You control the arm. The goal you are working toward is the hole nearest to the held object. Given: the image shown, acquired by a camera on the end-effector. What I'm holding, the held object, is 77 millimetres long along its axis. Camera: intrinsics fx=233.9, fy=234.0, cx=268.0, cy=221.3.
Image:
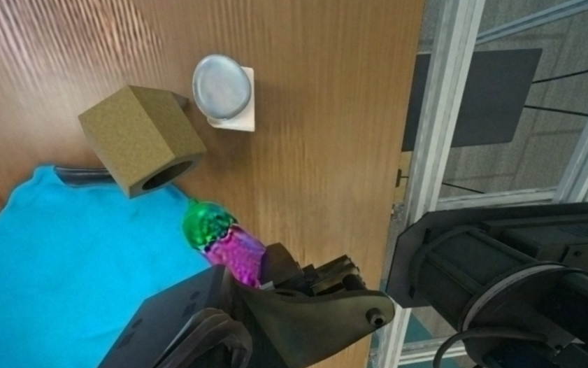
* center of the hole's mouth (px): (168, 175)
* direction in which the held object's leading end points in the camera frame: [-0.52, -0.84, -0.16]
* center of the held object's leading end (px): (190, 199)
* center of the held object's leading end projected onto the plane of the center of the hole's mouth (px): (171, 171)
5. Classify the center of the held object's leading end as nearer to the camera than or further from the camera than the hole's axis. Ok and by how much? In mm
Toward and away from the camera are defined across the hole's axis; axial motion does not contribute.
Unclear from this view: somewhere between 13.0 mm nearer and 2.0 mm nearer. A closer look or another angle would help.
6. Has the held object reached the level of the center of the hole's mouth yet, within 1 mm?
no
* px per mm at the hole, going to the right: 1.9
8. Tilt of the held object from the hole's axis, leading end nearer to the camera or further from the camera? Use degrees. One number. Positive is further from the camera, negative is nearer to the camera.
-1
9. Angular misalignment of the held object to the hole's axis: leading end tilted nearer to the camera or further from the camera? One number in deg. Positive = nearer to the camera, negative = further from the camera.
1
